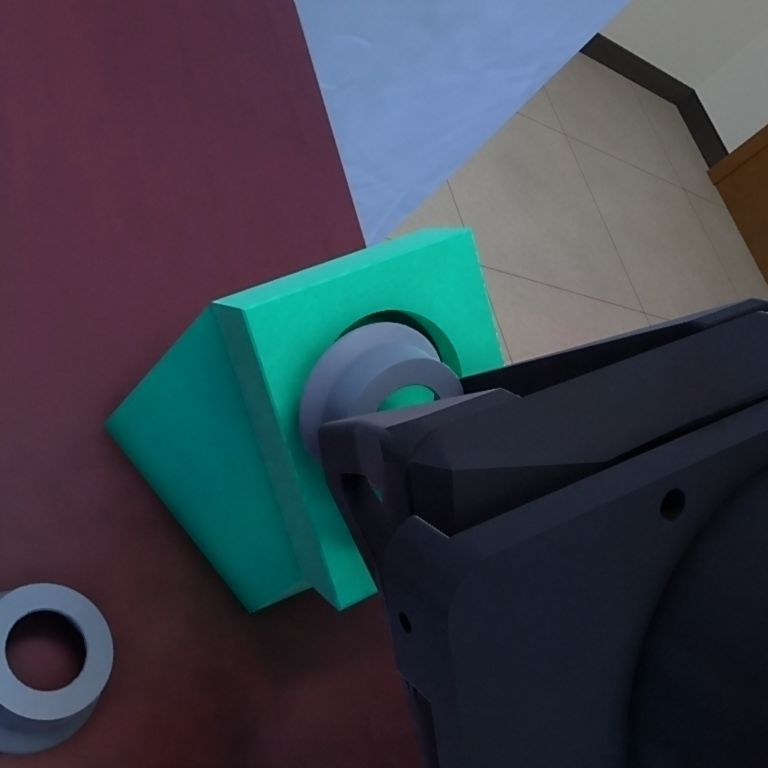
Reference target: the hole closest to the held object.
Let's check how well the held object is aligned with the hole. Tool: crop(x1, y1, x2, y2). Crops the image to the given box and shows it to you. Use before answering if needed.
crop(220, 260, 620, 660)
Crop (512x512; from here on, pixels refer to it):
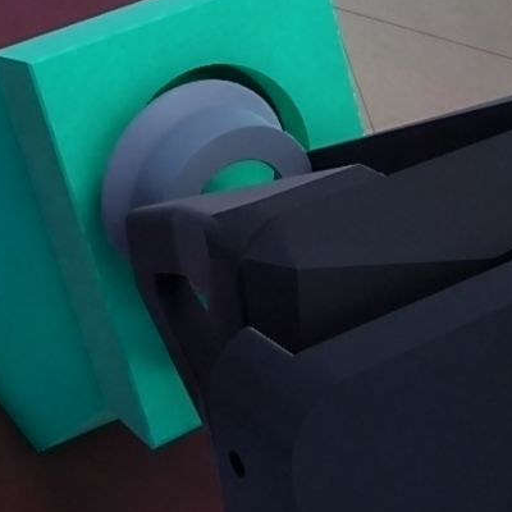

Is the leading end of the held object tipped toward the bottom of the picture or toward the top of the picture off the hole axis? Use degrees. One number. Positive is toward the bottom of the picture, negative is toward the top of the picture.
-9

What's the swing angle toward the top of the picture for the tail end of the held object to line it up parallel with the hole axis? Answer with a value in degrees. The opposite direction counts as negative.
9

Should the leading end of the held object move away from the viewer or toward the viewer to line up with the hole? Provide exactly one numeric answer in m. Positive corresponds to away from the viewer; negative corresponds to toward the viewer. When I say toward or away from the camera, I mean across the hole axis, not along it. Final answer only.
0.0070

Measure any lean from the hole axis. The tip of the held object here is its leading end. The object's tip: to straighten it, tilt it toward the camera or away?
Away, by 10°.

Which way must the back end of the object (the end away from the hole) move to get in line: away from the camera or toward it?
Toward it
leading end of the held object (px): (195, 181)
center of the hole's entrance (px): (220, 167)
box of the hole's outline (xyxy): [123, 63, 310, 269]
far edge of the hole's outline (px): (303, 197)
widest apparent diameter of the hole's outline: 208 px
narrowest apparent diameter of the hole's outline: 184 px
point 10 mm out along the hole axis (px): (244, 176)
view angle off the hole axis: 28°
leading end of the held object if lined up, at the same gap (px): (235, 172)
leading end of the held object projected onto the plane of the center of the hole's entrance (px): (181, 176)
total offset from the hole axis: 0.0080 m
